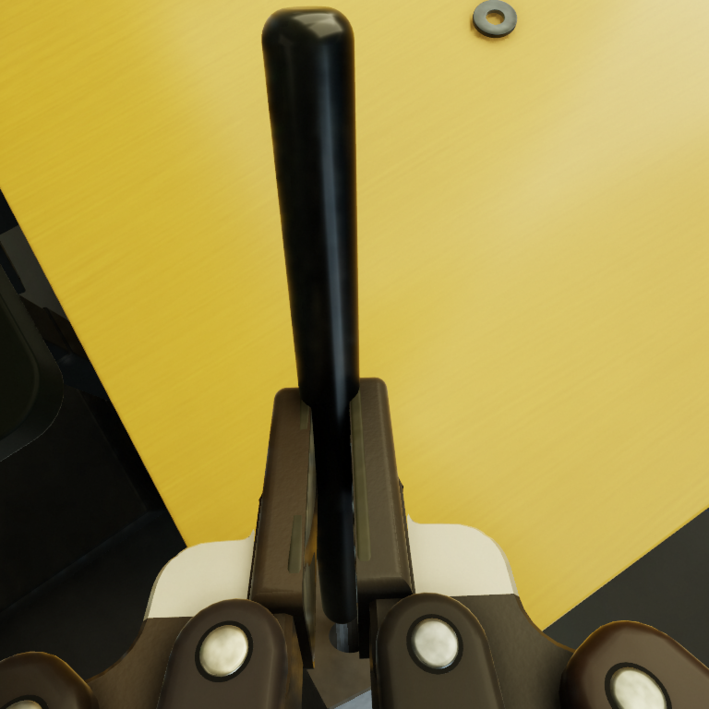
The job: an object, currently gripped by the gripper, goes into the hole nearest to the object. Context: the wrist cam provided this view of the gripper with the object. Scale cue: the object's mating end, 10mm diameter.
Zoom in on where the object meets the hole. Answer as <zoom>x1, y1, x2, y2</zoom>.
<zoom>220, 439, 490, 709</zoom>
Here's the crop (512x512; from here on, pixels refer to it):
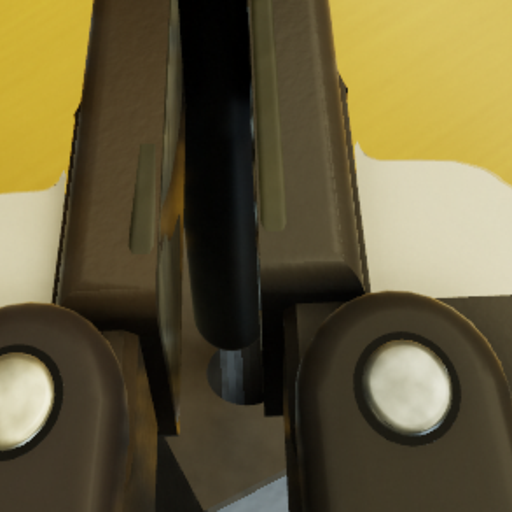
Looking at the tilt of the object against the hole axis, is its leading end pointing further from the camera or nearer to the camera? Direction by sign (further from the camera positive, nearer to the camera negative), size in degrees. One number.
+20
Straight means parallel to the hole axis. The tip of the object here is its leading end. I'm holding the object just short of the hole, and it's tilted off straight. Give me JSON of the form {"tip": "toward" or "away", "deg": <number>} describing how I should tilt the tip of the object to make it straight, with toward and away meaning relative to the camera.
{"tip": "toward", "deg": 20}
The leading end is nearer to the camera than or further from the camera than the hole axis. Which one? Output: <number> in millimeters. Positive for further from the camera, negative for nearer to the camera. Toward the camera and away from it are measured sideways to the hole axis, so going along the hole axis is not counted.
+1.8
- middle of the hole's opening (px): (248, 370)
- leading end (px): (232, 320)
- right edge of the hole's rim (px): (290, 367)
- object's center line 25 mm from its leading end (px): (226, 209)
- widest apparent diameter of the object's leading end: 71 px
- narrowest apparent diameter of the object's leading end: 69 px
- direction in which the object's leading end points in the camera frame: [0.02, 0.80, 0.60]
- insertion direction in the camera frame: [0.04, 0.96, 0.29]
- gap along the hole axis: 6.3 mm
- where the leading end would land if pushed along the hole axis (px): (235, 360)
